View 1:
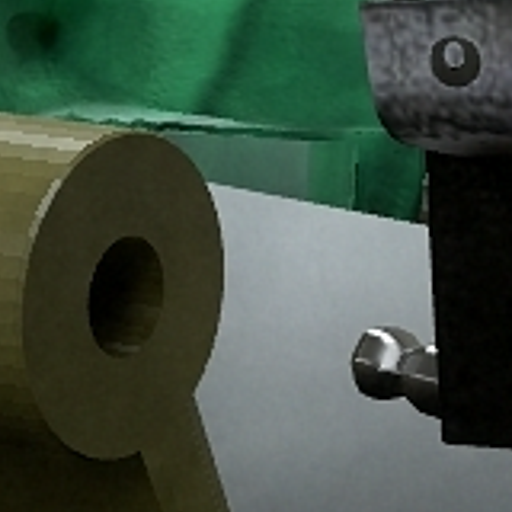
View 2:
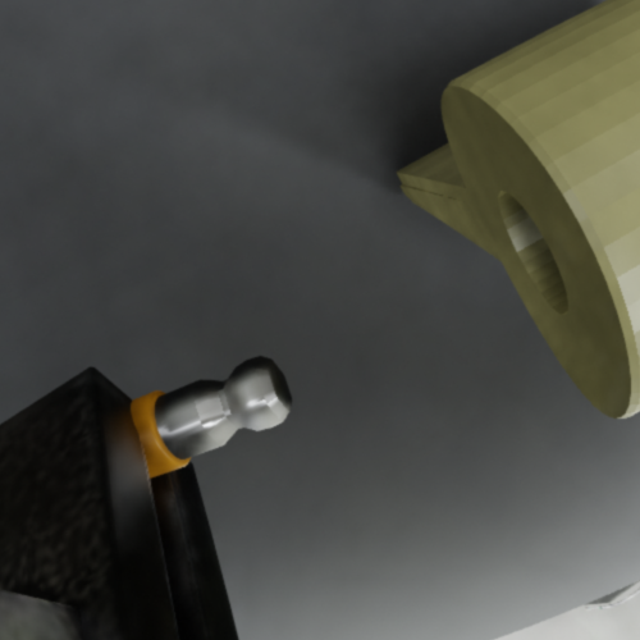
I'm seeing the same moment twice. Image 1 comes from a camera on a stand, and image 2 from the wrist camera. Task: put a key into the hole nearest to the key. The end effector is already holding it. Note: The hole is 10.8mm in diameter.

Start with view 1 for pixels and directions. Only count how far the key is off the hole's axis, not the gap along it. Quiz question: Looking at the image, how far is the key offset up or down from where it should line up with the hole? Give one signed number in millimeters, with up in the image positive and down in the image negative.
-1.9 mm
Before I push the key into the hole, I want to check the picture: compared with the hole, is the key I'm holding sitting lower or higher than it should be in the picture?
lower
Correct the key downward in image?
No
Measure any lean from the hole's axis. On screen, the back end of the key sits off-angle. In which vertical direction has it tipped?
Down
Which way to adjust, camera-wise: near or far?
Near.
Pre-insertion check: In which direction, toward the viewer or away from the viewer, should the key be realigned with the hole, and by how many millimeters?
Toward the viewer, 2.8 mm
